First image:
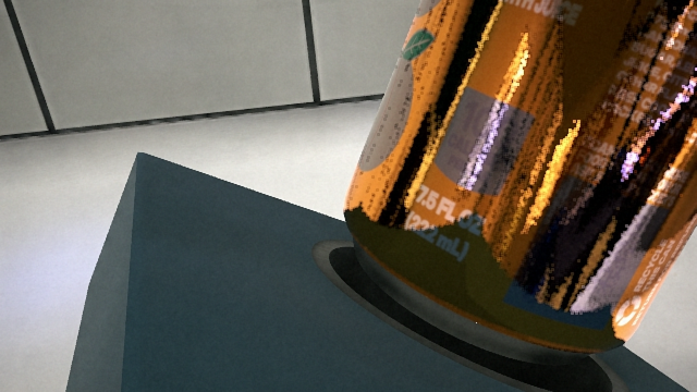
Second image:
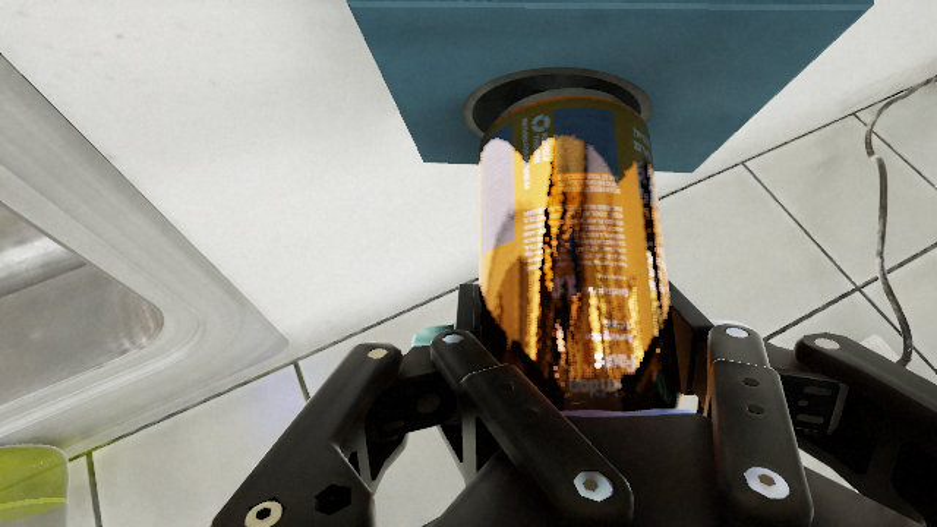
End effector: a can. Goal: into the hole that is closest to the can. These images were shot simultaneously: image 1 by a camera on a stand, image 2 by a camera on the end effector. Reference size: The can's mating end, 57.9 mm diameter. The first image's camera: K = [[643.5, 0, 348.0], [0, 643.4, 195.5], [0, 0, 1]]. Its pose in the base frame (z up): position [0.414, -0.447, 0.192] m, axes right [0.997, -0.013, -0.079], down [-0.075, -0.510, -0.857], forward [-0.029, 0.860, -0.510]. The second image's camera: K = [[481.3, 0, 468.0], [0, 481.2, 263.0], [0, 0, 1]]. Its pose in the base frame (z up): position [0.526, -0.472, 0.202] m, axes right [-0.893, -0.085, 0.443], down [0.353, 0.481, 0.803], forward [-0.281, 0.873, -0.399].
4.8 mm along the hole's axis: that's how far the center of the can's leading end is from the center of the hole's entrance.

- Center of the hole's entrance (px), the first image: (466, 311)
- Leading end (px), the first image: (468, 288)
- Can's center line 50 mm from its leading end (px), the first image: (585, 40)
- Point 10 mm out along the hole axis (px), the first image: (487, 266)
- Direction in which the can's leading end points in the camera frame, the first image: [-0.35, 0.89, 0.29]
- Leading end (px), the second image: (560, 130)
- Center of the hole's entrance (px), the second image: (553, 118)
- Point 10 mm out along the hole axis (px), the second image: (552, 145)
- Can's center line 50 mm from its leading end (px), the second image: (568, 265)
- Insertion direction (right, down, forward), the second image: [0.07, -0.99, 0.15]
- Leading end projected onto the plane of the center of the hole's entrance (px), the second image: (560, 117)
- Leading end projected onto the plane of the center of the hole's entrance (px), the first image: (458, 310)
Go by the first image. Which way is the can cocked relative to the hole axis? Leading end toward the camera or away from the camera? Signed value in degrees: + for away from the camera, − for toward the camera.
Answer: +9
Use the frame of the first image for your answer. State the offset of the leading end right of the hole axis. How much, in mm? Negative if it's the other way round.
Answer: -1.4
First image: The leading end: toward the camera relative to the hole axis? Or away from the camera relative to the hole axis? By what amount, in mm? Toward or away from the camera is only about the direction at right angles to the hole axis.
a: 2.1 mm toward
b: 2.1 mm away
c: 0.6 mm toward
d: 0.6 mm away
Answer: a
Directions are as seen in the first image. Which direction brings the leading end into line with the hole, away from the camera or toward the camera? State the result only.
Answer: Away
